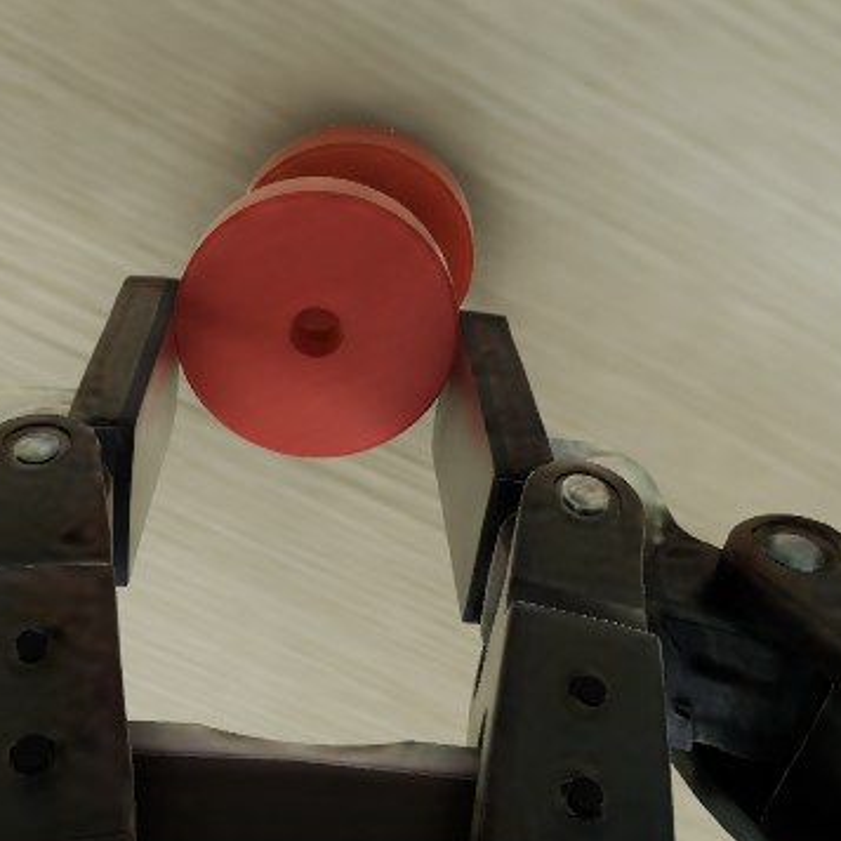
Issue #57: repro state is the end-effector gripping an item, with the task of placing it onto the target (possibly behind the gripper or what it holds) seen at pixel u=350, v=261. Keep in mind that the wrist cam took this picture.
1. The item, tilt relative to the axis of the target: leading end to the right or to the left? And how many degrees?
3 degrees left
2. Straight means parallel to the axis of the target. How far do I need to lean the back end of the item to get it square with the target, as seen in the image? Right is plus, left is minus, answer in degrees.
-3°
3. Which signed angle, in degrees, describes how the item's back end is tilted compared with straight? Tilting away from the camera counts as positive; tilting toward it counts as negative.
-9°
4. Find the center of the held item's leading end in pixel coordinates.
[317, 307]
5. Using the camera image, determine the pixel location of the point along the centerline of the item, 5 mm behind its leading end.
[317, 319]
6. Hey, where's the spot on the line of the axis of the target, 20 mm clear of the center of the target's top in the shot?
[341, 325]
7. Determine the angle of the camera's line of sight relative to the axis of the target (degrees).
25
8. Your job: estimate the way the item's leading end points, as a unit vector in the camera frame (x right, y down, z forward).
[0.00, -0.31, 0.95]
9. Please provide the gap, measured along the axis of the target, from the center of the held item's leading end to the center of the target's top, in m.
0.0158
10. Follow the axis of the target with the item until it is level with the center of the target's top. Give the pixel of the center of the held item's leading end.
[327, 258]
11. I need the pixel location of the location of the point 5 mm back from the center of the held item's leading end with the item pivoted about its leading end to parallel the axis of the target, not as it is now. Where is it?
[314, 324]
